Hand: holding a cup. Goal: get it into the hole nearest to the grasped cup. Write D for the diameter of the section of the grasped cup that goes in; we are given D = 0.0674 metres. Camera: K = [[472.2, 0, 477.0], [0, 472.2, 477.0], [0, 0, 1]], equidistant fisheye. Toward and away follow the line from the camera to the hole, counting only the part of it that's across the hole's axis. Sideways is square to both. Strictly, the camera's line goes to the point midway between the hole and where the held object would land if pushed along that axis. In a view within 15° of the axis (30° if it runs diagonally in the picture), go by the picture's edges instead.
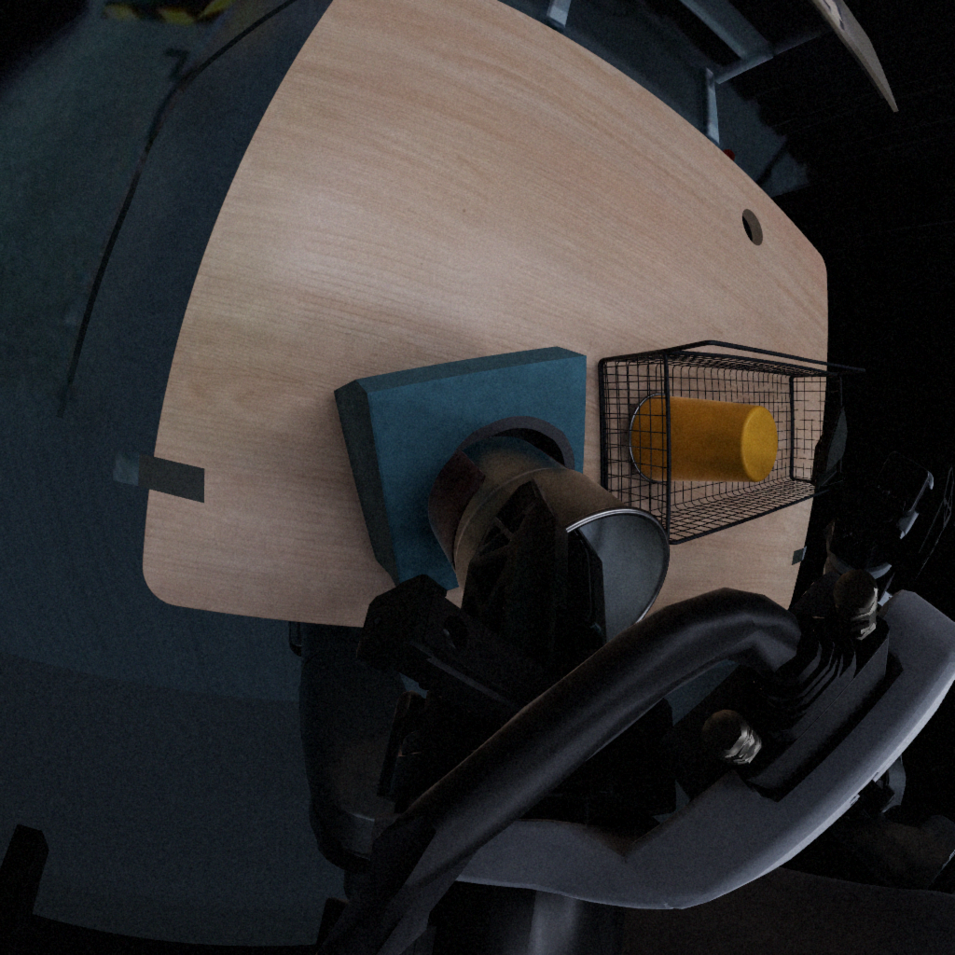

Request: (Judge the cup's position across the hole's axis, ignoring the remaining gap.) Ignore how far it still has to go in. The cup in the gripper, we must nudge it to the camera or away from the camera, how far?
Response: Away from the camera, 21.1 mm.
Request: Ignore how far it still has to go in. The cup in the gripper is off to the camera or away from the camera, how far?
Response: To the camera, 21.1 mm.
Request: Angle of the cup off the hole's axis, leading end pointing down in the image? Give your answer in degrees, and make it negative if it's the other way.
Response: -2.1
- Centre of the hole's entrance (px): (510, 489)
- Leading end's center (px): (491, 496)
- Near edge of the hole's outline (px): (469, 450)
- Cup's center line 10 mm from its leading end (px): (499, 506)
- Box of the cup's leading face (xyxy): [427, 435, 548, 552]
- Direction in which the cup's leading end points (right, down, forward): [-0.39, -0.43, 0.82]
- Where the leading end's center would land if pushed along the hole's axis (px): (475, 480)
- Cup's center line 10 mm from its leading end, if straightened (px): (500, 505)
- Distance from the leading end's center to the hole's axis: 23.2 mm
